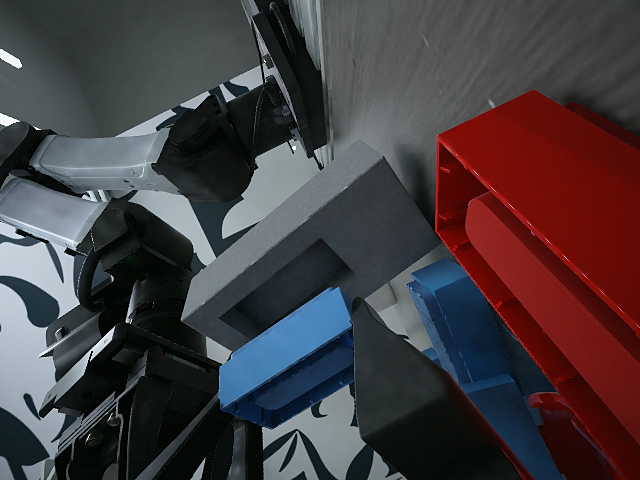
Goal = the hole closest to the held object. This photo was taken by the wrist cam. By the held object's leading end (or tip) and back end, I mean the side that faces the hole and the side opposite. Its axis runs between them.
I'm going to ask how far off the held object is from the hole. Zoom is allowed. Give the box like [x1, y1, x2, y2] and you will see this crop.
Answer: [170, 210, 400, 440]
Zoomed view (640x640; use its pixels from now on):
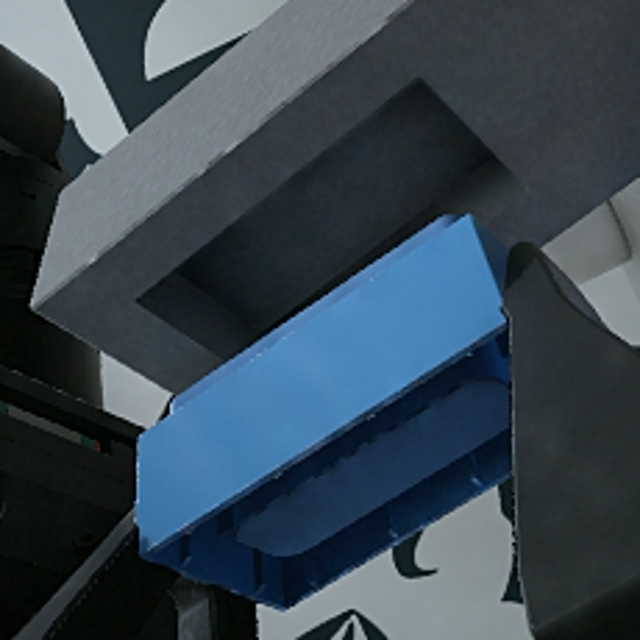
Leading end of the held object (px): (354, 343)
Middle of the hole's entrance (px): (334, 245)
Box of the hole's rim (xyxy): [133, 75, 529, 386]
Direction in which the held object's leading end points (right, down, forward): [-0.22, -0.57, 0.79]
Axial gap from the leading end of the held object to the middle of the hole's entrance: 0.0203 m
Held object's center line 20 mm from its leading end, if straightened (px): (372, 447)
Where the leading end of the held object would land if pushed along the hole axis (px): (339, 261)
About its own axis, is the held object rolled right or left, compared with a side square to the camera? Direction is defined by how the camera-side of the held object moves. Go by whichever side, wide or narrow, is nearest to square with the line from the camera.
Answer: Left
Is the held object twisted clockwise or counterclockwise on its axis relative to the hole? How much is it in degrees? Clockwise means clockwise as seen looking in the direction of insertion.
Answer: Clockwise, 1.5°
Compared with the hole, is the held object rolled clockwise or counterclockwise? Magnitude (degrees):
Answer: Clockwise, 1.5°
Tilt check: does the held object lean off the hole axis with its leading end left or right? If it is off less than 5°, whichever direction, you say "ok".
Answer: ok
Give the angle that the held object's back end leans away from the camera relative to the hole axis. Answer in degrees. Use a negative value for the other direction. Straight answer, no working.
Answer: 6.2
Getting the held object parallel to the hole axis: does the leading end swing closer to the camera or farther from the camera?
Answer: Farther
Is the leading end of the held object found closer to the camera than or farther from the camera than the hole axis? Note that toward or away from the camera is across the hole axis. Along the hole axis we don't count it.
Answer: Farther
